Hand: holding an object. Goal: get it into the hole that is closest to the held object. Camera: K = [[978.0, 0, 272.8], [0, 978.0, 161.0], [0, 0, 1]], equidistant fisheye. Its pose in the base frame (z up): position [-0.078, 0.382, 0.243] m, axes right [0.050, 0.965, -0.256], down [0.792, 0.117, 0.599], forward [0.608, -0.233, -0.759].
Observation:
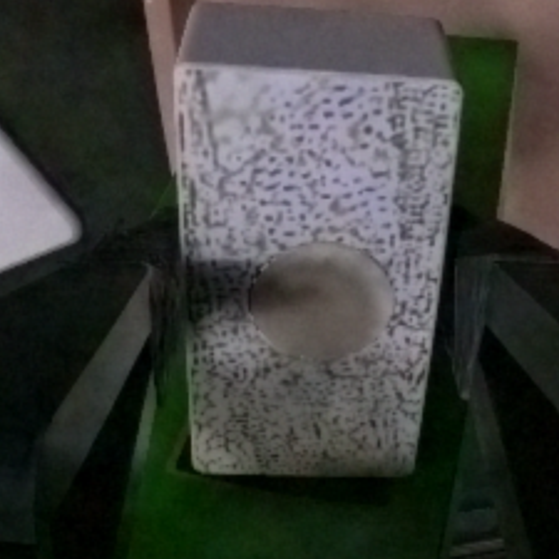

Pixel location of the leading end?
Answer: (303, 430)
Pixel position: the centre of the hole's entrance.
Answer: (294, 438)
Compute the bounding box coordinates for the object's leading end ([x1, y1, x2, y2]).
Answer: [193, 385, 412, 478]
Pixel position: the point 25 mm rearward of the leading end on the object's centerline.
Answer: (308, 318)
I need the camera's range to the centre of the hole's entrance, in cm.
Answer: 17.2 cm
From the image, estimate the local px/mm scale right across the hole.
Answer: 5.8
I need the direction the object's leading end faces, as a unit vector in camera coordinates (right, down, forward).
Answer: [-0.01, 0.86, 0.50]
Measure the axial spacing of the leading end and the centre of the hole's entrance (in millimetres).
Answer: 2.9
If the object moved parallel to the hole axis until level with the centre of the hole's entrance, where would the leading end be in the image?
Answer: (304, 440)
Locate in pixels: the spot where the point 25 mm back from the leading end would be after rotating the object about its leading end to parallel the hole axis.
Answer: (293, 332)
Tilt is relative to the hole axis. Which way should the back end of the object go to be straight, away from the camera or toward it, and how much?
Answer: Toward the camera, 6.5 degrees.
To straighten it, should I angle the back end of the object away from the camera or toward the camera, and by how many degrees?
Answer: Toward the camera, 6.5 degrees
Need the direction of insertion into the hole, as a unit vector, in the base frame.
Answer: [1.00, 0.03, 0.00]
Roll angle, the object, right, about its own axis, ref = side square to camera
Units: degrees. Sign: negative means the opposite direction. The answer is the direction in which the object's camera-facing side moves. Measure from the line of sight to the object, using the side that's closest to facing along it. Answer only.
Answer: +1.5
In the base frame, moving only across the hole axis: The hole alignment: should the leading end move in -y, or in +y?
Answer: -y
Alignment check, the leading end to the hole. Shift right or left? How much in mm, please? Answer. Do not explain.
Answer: 1.7 mm left
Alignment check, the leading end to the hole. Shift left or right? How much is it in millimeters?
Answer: 1.7 mm left
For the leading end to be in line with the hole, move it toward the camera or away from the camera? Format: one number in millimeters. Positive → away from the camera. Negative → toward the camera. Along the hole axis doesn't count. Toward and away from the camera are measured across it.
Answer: +0.7
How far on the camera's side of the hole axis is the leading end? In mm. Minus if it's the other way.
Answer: +0.7
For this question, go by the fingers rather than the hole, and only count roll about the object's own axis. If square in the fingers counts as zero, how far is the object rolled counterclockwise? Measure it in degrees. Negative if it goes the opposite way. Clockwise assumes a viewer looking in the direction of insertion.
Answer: -2.3
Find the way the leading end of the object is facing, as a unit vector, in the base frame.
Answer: [0.99, -0.02, 0.14]
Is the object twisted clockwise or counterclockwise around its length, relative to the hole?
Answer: Counterclockwise
